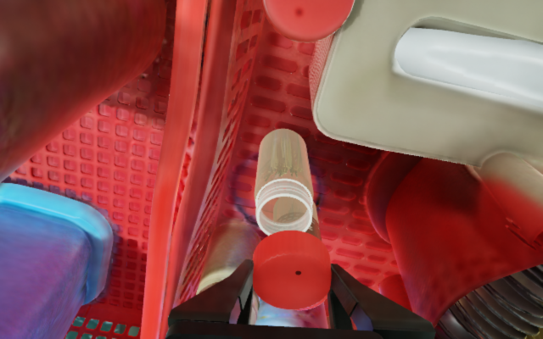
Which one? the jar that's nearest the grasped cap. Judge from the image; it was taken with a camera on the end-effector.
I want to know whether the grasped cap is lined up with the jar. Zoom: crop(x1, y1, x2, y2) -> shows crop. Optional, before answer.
crop(210, 160, 360, 310)
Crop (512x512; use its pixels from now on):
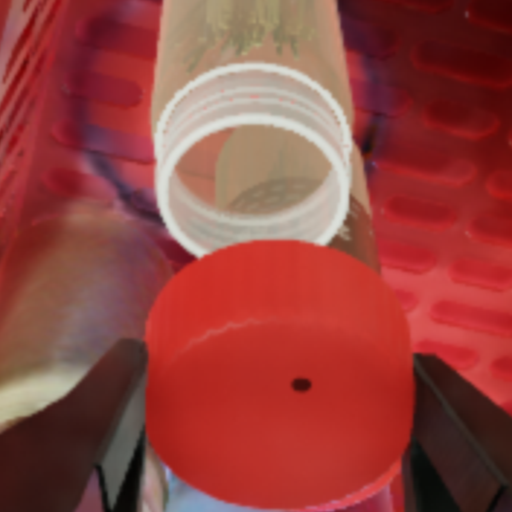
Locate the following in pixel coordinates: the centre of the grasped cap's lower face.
[276, 342]
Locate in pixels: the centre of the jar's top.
[253, 197]
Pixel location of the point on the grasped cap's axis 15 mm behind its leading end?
[278, 412]
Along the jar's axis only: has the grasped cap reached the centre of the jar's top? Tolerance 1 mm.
No
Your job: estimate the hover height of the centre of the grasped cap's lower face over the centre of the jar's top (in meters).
0.0275 m
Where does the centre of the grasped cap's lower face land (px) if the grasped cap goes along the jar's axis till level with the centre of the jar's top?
[272, 236]
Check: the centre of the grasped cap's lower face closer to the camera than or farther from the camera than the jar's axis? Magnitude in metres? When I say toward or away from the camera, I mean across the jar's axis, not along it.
Farther, 0.0088 m
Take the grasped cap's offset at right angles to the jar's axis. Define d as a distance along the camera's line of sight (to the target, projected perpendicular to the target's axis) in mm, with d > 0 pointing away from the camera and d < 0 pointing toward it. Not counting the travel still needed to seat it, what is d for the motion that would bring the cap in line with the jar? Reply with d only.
-8.8
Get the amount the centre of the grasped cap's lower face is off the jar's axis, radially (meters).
0.0094 m
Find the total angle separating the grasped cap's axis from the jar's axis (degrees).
1°
